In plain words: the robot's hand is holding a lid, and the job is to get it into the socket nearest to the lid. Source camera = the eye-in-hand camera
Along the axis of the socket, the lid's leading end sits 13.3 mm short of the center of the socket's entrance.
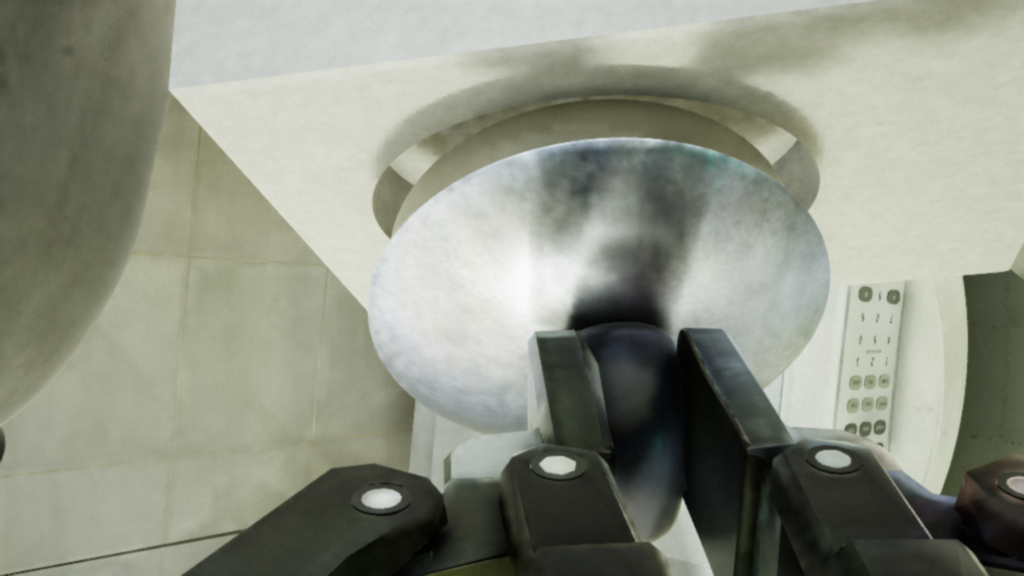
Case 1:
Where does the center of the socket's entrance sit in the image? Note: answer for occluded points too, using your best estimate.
[593, 207]

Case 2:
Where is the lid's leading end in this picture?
[591, 256]

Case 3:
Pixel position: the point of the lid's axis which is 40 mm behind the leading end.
[616, 454]

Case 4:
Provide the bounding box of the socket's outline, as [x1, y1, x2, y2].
[372, 95, 819, 286]

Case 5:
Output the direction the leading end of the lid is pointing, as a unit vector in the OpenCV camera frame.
[-0.05, -0.74, 0.67]

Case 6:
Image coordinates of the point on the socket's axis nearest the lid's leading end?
[597, 276]

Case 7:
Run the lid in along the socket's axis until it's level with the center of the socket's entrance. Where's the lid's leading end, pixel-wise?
[587, 185]

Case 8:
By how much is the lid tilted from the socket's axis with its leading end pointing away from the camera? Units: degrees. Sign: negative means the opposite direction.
21

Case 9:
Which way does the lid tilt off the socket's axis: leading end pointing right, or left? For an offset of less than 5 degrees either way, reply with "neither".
neither

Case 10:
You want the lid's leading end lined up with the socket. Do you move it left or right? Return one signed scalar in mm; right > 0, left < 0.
1

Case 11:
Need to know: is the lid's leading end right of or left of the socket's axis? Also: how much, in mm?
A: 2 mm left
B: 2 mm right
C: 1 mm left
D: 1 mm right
C

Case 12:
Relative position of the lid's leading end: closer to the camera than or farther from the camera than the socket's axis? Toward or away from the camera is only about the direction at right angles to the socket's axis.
closer
